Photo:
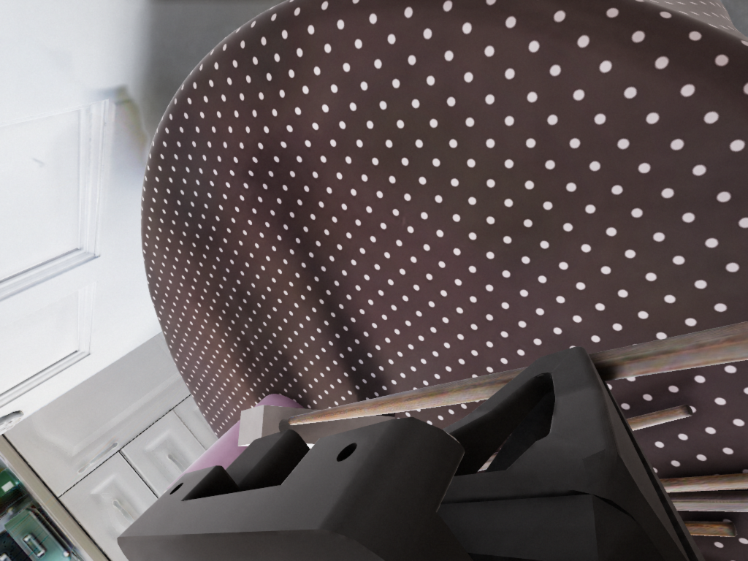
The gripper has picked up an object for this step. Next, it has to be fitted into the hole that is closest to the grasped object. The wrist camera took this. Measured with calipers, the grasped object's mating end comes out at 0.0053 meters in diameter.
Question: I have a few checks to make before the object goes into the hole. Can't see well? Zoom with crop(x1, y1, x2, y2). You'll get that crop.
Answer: crop(240, 380, 340, 480)
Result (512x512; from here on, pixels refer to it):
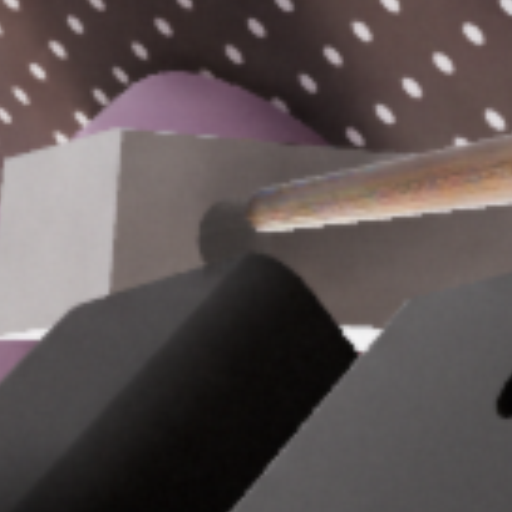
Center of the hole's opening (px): (234, 238)
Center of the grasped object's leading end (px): (263, 210)
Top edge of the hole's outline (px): (228, 196)
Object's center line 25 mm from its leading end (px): (367, 191)
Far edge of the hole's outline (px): (270, 231)
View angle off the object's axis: 26 degrees
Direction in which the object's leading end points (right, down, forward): [-0.58, 0.31, 0.76]
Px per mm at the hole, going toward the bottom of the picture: 9.0
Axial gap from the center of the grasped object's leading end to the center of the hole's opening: 3.9 mm
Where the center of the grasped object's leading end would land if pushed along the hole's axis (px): (246, 213)
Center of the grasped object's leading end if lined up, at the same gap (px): (251, 235)
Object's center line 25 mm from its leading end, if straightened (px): (381, 185)
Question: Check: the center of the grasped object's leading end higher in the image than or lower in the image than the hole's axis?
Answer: Higher
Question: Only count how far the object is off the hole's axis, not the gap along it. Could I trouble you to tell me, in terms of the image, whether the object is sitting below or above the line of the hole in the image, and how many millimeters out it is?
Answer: Above, 2.4 mm
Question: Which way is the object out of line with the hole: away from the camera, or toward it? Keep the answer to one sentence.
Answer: It is out of line away from the camera.
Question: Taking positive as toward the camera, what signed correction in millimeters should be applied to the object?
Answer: +1.9 mm
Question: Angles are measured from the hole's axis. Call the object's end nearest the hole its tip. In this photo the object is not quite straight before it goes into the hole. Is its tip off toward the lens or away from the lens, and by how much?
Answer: Away from the lens, 4°
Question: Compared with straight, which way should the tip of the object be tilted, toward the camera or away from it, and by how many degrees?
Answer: Toward the camera, 4°
